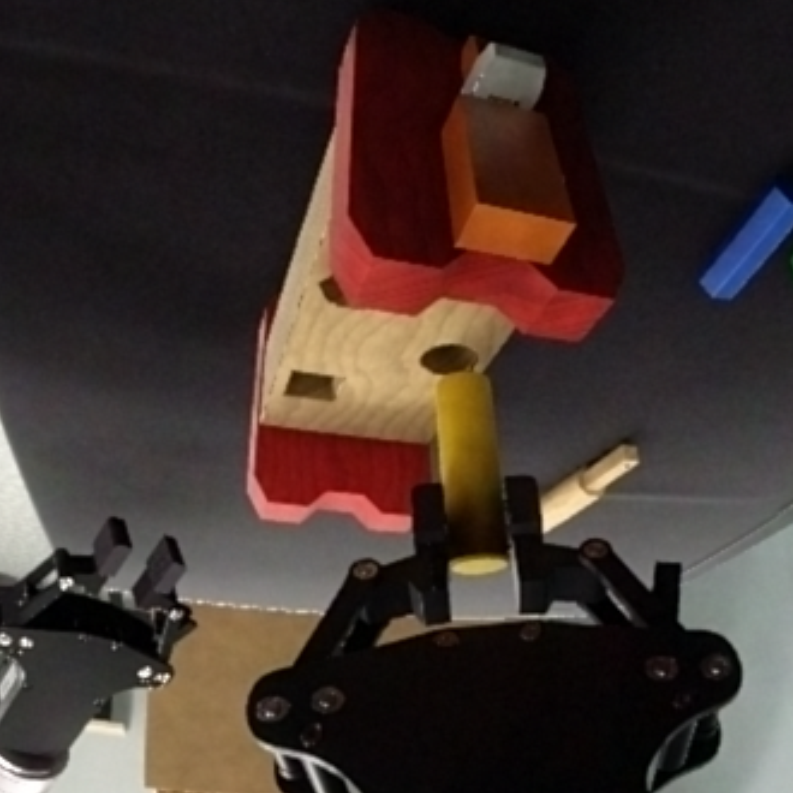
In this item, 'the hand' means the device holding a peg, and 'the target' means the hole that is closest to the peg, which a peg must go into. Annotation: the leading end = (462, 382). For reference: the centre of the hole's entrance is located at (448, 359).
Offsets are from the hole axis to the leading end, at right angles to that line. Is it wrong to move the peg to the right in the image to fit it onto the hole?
Yes
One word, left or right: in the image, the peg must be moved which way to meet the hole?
left
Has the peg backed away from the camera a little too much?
Yes
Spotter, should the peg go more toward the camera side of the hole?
Yes
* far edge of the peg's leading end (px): (463, 395)
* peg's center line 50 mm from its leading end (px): (478, 551)
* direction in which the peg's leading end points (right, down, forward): [-0.07, -0.76, 0.64]
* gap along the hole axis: 6.0 mm
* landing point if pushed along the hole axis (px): (460, 364)
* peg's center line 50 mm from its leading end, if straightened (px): (477, 551)
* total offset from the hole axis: 4.5 mm
